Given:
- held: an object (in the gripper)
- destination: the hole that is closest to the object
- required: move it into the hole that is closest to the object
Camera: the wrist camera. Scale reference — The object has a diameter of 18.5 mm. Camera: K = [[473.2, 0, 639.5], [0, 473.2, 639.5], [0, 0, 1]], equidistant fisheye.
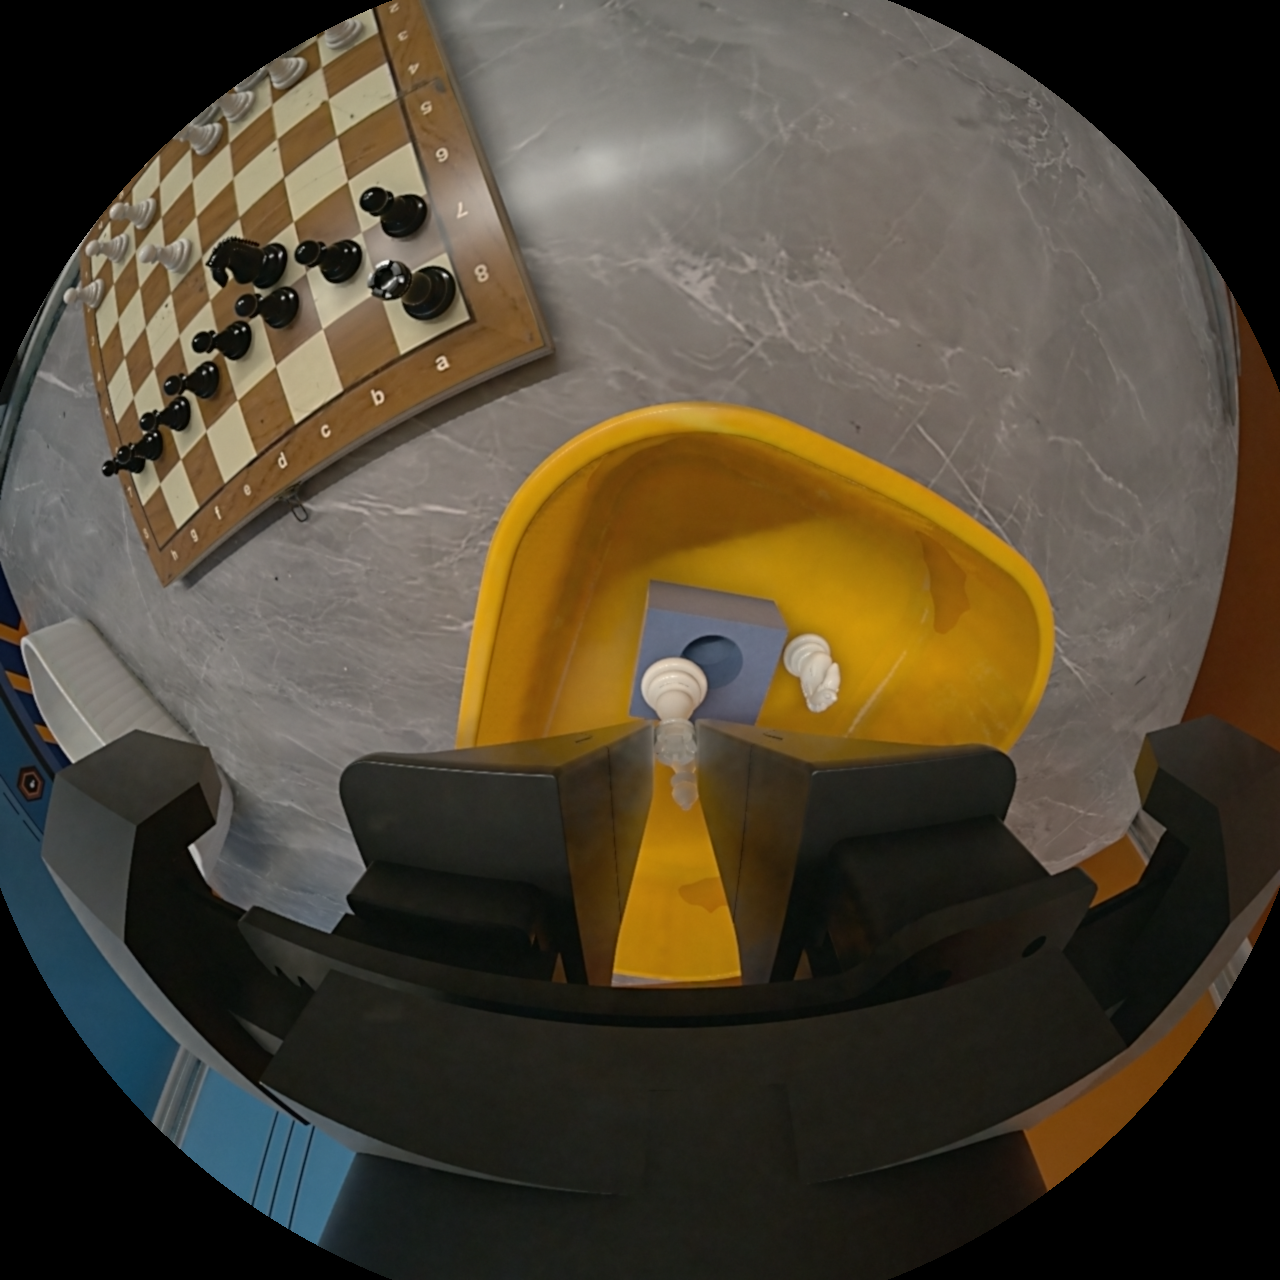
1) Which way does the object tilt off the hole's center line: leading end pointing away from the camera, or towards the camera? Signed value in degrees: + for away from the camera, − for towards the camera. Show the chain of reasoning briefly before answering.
If it were straight, the object would be seen about 35° from end-on
It's seen about 35° from end-on
Its tail end leans 35 - 35 = 0°
So: 0
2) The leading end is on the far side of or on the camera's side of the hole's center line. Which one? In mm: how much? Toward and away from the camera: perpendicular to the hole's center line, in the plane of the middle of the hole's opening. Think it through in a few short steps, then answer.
Leading end at (674, 683), hole at (711, 663)
Gap along the axis ≈ 18.8 mm
Pushed straight in, it lands at (673, 650)
Its miss has a component of 16.6 px towards the camera
Scale that way ≈ 2.64 px/mm
Offset = 16.6 / 2.64 = 6.3 mm
So: 6.3 mm to the camera's side
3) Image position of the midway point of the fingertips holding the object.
(678, 733)
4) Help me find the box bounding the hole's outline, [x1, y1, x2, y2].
[679, 634, 743, 689]
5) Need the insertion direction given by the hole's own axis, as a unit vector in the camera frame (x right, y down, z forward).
[0.04, -0.49, 0.87]
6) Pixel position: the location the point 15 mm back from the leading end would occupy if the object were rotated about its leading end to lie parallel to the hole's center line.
(675, 716)
